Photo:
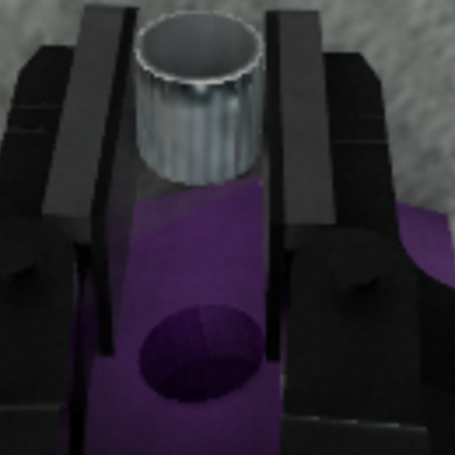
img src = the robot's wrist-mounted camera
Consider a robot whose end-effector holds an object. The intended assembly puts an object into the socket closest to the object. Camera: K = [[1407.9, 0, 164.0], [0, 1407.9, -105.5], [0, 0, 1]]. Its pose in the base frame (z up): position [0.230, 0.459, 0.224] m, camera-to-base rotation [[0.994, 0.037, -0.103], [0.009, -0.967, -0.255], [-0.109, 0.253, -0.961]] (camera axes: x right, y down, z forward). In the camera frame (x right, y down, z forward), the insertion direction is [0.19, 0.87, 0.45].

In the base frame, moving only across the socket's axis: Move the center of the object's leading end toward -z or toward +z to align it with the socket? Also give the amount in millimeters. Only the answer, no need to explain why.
6 mm +z
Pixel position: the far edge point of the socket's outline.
[192, 306]
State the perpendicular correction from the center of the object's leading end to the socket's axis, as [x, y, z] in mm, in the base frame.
[-3.9, -2.3, 6.4]
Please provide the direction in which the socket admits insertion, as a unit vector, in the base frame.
[0.17, -0.96, -0.23]
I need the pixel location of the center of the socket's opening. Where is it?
[201, 351]
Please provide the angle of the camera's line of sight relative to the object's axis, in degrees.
52
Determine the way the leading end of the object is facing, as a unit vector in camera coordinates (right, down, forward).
[0.02, 0.88, 0.47]
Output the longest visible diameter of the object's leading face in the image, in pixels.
123
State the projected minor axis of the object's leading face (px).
77
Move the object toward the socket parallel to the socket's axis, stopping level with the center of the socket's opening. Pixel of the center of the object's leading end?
[234, 311]
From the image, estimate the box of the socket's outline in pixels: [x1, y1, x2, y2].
[138, 304, 265, 402]
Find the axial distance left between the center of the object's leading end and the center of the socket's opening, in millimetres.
27
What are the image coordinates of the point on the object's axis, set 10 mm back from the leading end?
[198, 84]
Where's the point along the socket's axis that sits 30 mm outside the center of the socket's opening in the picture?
[158, 170]
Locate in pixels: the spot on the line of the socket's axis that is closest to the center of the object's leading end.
[162, 187]
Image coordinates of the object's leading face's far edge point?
[190, 112]
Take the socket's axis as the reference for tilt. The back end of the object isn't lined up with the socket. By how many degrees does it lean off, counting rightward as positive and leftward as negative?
+10°
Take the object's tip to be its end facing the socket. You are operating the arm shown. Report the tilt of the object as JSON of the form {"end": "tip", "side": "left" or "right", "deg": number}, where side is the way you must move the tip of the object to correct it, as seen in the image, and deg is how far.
{"end": "tip", "side": "right", "deg": 10}
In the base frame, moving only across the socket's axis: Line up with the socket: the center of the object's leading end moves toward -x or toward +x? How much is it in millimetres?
4 mm -x
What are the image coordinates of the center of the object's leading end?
[199, 149]
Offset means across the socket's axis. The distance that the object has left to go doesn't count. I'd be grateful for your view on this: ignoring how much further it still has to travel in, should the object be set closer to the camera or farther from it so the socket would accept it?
closer
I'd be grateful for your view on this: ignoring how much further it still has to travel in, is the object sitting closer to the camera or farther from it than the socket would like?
farther
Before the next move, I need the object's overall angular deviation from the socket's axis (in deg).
10
